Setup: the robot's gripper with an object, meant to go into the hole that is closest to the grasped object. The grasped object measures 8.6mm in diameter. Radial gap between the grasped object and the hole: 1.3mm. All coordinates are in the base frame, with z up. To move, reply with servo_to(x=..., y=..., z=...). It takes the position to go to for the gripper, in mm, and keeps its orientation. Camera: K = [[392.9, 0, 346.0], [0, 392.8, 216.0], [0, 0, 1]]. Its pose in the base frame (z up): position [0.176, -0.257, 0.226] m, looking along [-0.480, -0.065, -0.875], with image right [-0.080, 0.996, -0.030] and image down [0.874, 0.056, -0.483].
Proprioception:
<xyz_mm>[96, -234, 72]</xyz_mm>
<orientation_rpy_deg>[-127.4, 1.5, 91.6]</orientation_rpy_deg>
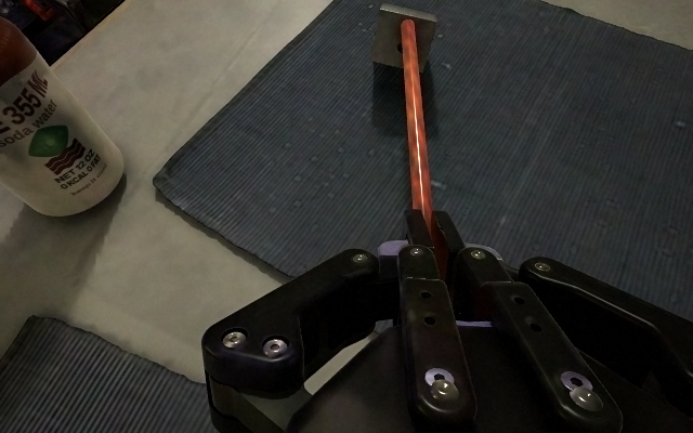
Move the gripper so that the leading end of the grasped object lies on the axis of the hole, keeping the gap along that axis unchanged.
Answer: servo_to(x=104, y=-235, z=57)
